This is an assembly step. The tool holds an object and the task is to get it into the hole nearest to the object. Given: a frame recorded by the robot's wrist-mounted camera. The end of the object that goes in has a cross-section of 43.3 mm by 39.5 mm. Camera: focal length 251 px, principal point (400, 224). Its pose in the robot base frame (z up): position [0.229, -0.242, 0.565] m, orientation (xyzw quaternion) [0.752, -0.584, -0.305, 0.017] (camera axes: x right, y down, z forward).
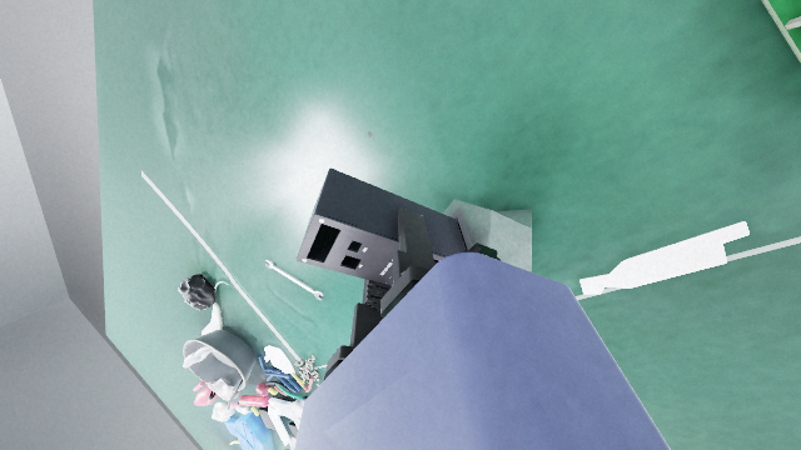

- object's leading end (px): (446, 258)
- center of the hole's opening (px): (445, 256)
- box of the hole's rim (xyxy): [426, 216, 472, 298]
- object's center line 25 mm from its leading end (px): (416, 247)
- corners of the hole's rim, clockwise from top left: (456, 216), (472, 264), (434, 298), (426, 250)
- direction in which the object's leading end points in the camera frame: [0.88, 0.32, 0.35]
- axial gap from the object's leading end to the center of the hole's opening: 0 mm
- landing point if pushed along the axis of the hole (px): (447, 258)
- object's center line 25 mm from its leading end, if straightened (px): (417, 247)
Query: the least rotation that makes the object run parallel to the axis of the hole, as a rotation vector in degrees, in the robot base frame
[0, 0, 0]
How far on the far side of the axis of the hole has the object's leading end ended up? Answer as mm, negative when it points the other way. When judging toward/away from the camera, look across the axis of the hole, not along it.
-2
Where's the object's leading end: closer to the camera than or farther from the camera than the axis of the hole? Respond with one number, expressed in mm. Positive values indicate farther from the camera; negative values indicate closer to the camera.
-2
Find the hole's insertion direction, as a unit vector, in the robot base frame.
[-0.34, -0.77, -0.54]
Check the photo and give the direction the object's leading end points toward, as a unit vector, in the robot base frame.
[-0.33, -0.77, -0.54]
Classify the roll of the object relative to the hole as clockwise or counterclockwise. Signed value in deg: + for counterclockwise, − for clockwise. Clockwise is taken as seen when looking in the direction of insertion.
-1
